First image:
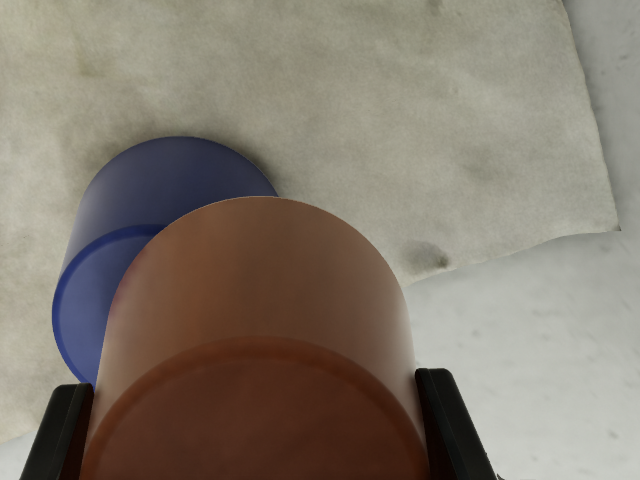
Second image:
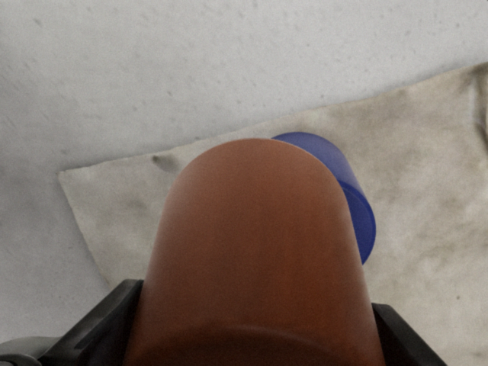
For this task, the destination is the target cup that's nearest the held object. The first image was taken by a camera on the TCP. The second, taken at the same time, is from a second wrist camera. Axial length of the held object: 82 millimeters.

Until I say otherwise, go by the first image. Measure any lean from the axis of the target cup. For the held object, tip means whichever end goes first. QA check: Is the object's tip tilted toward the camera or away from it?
The tip is tilted 6° away from the camera.
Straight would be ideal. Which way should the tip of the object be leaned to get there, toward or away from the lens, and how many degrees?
Toward the lens, 6°
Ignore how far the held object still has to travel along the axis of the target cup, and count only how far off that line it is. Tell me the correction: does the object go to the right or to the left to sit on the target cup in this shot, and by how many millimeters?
To the left, 28.2 millimeters
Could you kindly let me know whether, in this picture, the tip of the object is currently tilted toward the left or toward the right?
The tip is tilted toward the right.
